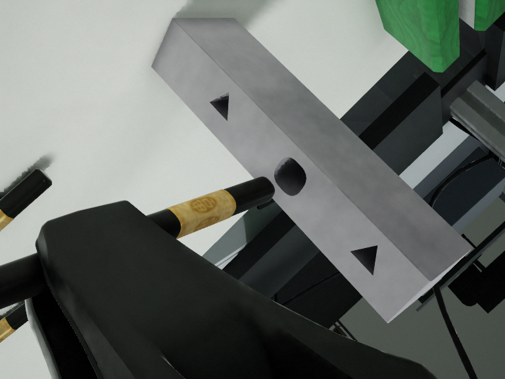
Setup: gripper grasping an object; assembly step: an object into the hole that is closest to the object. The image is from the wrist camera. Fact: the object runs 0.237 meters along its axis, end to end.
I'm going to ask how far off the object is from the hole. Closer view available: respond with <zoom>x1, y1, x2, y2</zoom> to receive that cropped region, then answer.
<zoom>200, 100, 350, 250</zoom>
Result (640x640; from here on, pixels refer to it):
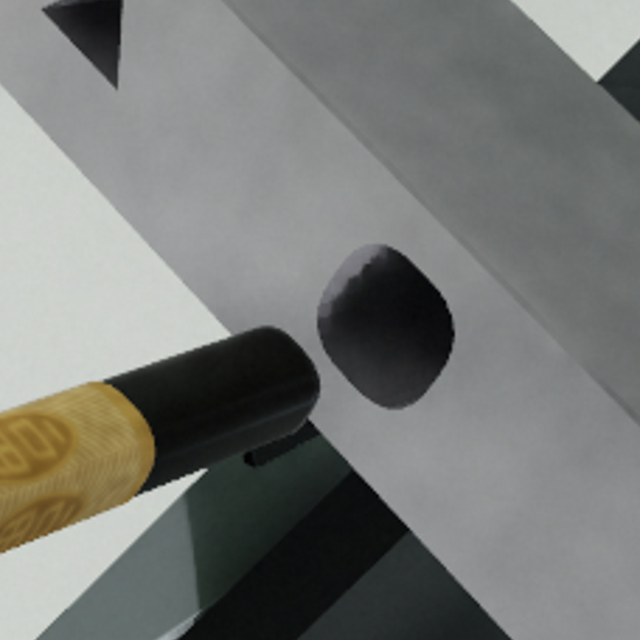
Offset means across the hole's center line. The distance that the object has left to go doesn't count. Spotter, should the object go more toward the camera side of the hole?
Yes
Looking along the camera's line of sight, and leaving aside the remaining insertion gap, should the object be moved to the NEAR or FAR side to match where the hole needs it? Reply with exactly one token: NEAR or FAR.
NEAR
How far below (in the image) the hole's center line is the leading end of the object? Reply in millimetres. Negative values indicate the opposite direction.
1
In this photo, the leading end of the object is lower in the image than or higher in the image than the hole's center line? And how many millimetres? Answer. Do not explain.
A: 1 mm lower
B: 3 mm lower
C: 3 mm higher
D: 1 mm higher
A
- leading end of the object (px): (281, 378)
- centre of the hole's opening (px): (384, 326)
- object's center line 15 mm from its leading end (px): (131, 433)
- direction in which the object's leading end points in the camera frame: [0.62, -0.22, 0.75]
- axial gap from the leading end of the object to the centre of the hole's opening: 9 mm
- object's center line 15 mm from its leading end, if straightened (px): (129, 431)
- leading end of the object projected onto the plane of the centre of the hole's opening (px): (360, 350)
